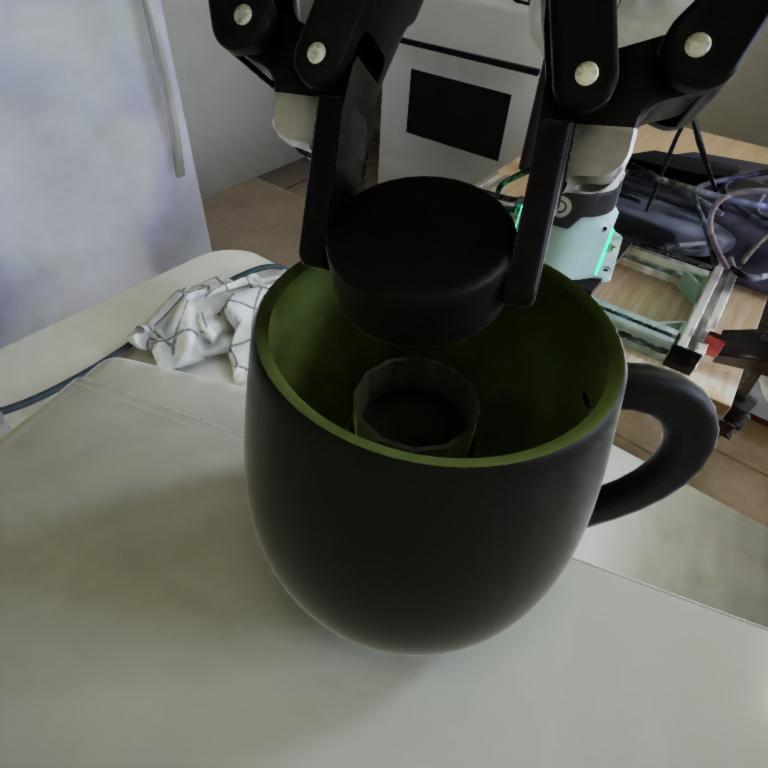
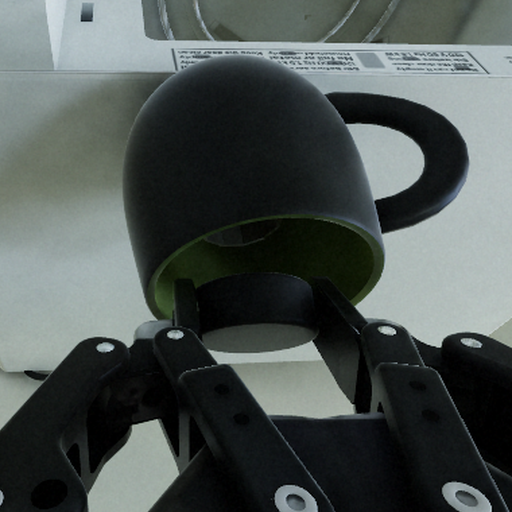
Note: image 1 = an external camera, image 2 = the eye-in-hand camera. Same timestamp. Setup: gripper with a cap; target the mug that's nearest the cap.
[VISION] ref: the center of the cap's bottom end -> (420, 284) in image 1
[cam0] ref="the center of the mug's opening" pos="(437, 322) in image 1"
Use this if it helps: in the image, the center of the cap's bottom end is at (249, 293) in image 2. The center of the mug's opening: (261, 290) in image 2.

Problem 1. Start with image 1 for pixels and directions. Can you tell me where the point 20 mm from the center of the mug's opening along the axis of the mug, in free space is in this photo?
(449, 249)
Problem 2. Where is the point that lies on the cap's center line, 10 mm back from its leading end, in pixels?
(420, 253)
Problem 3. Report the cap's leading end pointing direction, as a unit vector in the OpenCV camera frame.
[0.06, 0.58, 0.81]
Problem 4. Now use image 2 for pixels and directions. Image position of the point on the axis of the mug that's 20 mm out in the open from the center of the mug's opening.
(273, 338)
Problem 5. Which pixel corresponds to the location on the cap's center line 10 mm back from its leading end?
(252, 320)
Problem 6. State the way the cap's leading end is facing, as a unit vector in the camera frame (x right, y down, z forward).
[0.00, -0.88, 0.47]
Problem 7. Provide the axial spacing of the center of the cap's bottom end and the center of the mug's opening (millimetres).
5
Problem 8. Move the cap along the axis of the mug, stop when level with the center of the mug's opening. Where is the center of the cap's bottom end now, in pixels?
(246, 281)
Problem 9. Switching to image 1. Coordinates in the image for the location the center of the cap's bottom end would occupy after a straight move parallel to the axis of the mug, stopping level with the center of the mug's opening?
(418, 300)
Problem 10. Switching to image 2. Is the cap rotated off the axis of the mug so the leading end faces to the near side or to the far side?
near side
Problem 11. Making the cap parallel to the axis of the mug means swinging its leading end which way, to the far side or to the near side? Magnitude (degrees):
10° to the far side
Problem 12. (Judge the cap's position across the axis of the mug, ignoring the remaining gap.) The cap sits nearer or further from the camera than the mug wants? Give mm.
Nearer, 8 mm.
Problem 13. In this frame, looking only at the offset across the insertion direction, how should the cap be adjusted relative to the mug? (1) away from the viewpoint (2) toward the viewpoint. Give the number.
1
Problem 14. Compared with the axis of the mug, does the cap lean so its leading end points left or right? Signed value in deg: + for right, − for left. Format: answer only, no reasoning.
+6
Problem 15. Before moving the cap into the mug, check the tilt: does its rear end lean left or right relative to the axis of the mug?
left
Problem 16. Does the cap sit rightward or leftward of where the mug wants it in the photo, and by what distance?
Leftward, 5 mm
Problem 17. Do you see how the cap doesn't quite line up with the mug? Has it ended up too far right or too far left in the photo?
It's ended up too far left.
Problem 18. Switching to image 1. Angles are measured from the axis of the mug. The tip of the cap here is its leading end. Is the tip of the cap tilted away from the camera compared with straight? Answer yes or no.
yes
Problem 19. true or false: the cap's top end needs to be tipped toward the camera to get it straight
false
